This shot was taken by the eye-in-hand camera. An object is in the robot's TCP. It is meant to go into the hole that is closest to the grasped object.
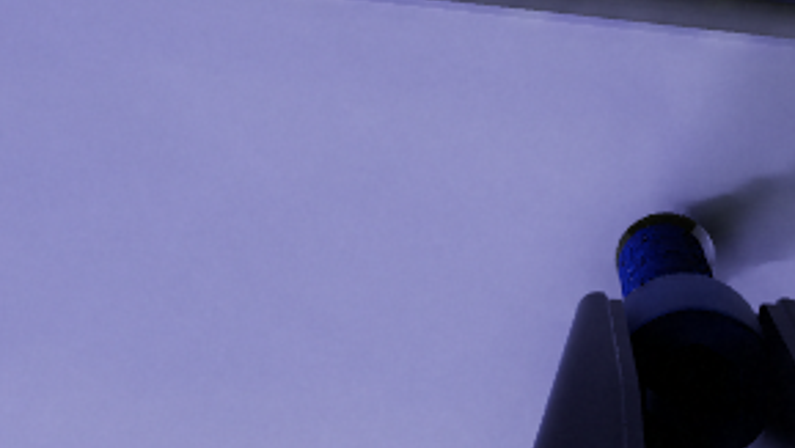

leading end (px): (661, 263)
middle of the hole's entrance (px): (665, 258)
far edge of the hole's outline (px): (670, 302)
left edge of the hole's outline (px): (617, 263)
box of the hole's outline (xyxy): [617, 214, 713, 302]
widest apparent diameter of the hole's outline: 97 px
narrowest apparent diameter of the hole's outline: 87 px
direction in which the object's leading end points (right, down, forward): [0.01, -0.26, 0.97]
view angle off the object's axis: 19.8°
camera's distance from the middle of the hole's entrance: 13.3 cm
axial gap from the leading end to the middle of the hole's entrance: 1 mm
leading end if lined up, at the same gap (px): (666, 264)
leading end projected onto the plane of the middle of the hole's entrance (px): (661, 257)
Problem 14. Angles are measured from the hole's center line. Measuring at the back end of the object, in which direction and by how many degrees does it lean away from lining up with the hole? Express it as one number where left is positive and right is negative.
-2.0°
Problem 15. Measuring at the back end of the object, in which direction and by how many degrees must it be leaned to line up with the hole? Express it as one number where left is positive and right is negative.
+2.0°
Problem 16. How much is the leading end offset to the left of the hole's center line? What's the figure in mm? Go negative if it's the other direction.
0
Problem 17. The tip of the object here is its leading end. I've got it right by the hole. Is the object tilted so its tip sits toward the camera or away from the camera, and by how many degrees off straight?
Tip away from the camera, 4.1°
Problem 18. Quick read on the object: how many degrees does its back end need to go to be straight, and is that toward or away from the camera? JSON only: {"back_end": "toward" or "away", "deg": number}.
{"back_end": "away", "deg": 4.1}
